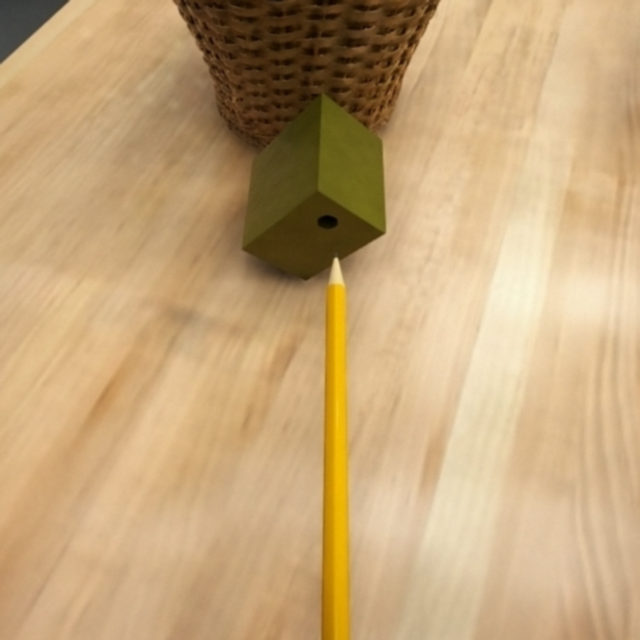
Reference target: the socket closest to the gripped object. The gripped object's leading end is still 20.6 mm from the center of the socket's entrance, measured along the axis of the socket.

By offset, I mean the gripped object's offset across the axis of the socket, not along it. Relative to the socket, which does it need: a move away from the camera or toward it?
away
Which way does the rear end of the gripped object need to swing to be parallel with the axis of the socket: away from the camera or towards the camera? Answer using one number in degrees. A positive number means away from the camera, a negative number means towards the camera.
6
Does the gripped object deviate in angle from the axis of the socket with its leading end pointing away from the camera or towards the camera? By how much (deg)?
Away, 6 degrees
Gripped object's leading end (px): (335, 253)
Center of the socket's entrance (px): (327, 222)
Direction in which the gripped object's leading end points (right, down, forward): [0.02, -0.83, 0.55]
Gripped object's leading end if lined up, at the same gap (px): (326, 262)
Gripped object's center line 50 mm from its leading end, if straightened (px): (333, 371)
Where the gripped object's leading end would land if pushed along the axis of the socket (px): (336, 212)
